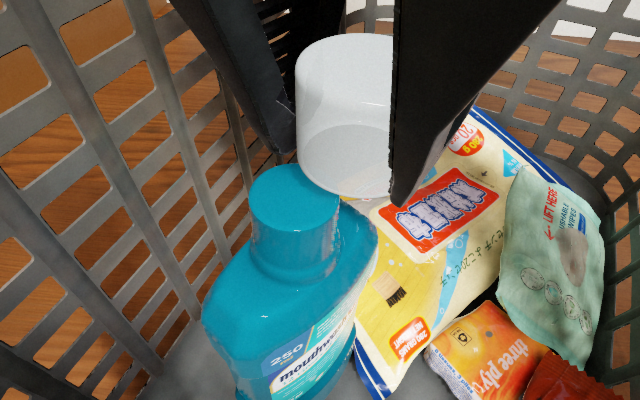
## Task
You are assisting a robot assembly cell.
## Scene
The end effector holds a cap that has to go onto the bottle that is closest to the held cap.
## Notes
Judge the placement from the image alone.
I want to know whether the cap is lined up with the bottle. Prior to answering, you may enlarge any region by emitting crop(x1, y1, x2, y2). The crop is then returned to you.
crop(130, 0, 500, 370)
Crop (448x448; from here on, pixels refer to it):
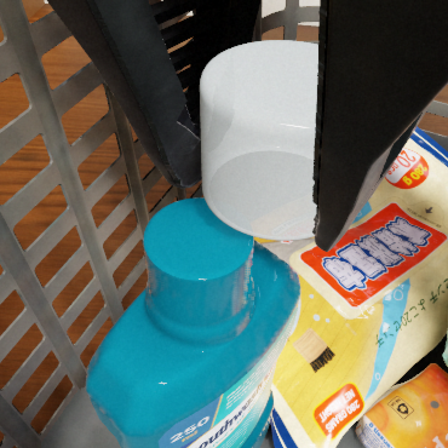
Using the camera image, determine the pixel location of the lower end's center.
[276, 189]
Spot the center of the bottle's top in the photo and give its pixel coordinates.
[198, 233]
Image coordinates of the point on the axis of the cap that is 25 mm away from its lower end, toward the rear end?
[289, 84]
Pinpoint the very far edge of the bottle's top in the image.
[203, 194]
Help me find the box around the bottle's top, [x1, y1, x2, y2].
[142, 194, 254, 277]
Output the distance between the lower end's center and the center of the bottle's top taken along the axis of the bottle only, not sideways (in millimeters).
10.6 mm
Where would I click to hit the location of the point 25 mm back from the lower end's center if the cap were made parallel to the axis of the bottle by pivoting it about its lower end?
[290, 90]
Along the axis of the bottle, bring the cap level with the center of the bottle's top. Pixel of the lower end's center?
[271, 222]
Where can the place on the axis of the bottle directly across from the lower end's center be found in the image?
[198, 200]
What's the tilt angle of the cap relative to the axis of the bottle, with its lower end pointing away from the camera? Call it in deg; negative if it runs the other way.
-4
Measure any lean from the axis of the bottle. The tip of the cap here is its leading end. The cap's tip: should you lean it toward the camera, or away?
away
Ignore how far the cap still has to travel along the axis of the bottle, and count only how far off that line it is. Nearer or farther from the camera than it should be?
farther
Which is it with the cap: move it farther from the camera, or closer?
Move it closer to the camera, 4.9 mm.
